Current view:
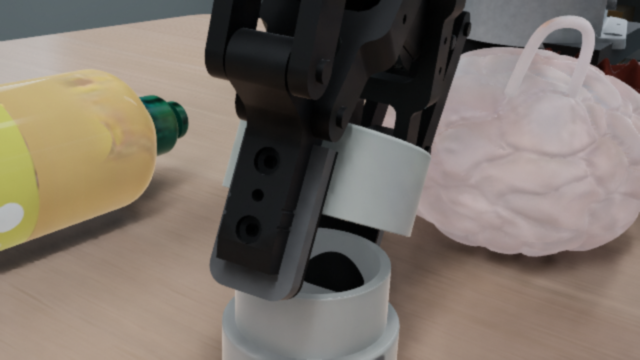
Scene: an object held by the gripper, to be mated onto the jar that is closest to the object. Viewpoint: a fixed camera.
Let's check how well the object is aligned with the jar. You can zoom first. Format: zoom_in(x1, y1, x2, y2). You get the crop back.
zoom_in(170, 30, 450, 310)
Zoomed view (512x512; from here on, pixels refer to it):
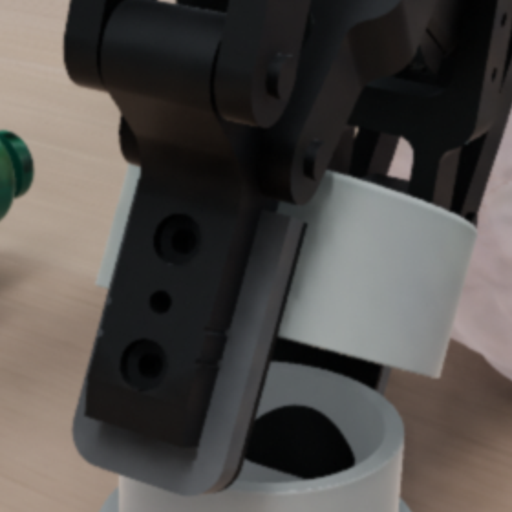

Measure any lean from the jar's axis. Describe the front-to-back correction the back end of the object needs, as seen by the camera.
Leaning toward the camera

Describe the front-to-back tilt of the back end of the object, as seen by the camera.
Leaning away from the camera

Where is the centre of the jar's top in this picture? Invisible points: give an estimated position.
(261, 419)

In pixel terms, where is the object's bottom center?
(266, 331)

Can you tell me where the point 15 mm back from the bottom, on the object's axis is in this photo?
(293, 236)

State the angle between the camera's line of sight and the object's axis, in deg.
89 degrees

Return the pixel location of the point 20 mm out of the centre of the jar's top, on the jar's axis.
(266, 299)

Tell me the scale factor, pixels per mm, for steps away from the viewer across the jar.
3.0

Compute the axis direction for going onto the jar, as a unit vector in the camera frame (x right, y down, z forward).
[-0.04, 0.93, 0.36]

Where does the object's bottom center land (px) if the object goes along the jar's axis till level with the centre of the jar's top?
(263, 418)
